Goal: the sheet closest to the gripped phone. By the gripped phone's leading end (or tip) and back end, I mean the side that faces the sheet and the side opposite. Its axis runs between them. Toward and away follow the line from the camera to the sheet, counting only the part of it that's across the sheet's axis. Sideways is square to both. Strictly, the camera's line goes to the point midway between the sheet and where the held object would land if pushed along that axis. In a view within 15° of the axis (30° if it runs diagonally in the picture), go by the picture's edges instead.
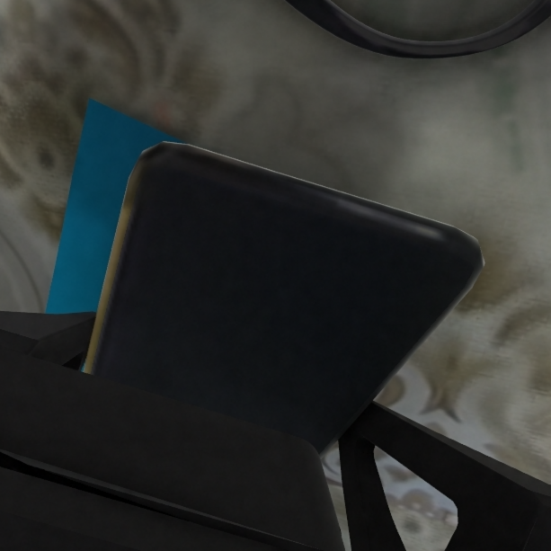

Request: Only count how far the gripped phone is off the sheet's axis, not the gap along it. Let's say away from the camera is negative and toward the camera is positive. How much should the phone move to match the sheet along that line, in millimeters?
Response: -20.9 mm
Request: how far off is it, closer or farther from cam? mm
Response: closer, 20.9 mm
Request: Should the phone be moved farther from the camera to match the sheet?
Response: Yes
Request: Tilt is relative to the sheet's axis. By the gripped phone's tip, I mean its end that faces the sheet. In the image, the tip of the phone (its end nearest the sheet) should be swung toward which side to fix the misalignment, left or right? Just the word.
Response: right
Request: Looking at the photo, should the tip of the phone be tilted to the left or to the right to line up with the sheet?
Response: To the right.
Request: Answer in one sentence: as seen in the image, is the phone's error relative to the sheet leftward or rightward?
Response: Its error is rightward.
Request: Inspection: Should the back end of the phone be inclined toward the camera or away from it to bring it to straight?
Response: The back end should be inclined 4° toward the camera.
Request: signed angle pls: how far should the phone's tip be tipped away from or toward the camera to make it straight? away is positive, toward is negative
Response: +4°
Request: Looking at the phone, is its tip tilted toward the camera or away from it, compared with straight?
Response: toward
